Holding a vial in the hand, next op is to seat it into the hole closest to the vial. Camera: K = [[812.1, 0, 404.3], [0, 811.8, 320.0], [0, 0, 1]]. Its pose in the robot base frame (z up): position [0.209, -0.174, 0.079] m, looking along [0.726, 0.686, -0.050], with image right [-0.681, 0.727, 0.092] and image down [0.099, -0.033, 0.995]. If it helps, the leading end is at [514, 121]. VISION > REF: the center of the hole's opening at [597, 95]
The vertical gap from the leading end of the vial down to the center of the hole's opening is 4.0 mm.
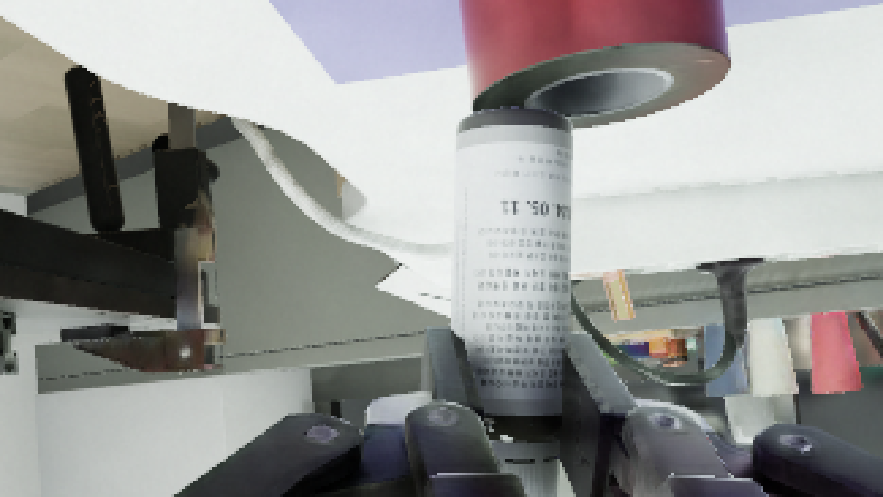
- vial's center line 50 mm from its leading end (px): [508, 365]
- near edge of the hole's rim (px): [599, 74]
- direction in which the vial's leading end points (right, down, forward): [0.03, -1.00, 0.02]
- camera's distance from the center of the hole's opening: 17.8 cm
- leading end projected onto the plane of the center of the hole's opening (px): [512, 102]
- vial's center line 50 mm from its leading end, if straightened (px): [538, 364]
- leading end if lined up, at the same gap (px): [599, 114]
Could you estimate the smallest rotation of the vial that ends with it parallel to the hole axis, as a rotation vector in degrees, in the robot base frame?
[-4, -6, 0]
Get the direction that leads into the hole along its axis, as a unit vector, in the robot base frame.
[0.00, 0.00, -1.00]
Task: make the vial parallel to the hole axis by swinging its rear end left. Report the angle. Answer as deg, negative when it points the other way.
-7.1
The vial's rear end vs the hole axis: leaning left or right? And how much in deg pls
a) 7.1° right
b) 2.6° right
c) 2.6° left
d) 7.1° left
d
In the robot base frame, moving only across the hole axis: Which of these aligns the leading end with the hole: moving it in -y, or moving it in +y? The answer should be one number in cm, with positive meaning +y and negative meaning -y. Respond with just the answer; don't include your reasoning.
1.33
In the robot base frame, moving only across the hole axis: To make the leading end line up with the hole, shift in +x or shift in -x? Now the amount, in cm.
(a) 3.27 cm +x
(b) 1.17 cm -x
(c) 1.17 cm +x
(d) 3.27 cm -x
b
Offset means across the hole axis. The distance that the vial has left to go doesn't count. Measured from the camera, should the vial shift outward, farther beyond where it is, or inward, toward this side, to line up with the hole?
Outward
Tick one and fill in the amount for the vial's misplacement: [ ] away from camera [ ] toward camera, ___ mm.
Toward camera, 4.3 mm
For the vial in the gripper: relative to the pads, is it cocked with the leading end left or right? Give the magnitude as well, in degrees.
right, 0.1°
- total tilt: 7.2°
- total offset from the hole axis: 1.77 cm
